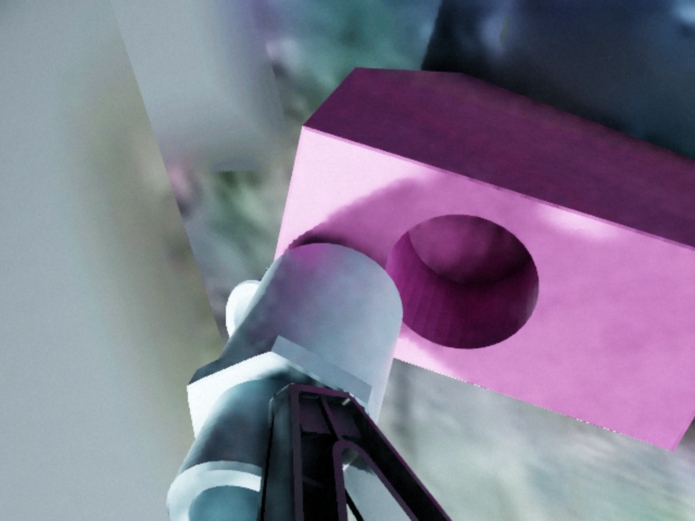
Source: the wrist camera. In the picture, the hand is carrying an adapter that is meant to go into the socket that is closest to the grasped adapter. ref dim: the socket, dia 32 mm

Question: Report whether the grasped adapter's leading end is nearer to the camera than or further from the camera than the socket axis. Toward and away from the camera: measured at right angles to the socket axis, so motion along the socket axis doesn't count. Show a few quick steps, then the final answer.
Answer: Leading end at [331, 305], socket at [460, 284]
Gap along the axis ≈ 4.6 mm
Pushed straight in, it lands at [336, 295]
Its miss has a component of 52.8 px further from the camera
Scale that way ≈ 3.99 px/mm
Offset = 52.8 / 3.99 = 13.2 mm
Answer: Further
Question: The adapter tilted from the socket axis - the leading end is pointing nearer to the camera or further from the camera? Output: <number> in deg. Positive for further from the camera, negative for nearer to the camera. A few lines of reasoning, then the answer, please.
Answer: If it were straight, the adapter would be seen about 34° from end-on
It's seen about 36° from end-on
Its back end leans 36 - 34 = 2° further from the camera, so its leading end points nearer to the camera
Answer: -2
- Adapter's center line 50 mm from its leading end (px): [264, 474]
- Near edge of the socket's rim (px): [487, 219]
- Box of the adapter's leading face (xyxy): [261, 242, 402, 363]
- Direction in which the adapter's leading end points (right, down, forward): [0.20, -0.50, 0.84]
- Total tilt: 3°
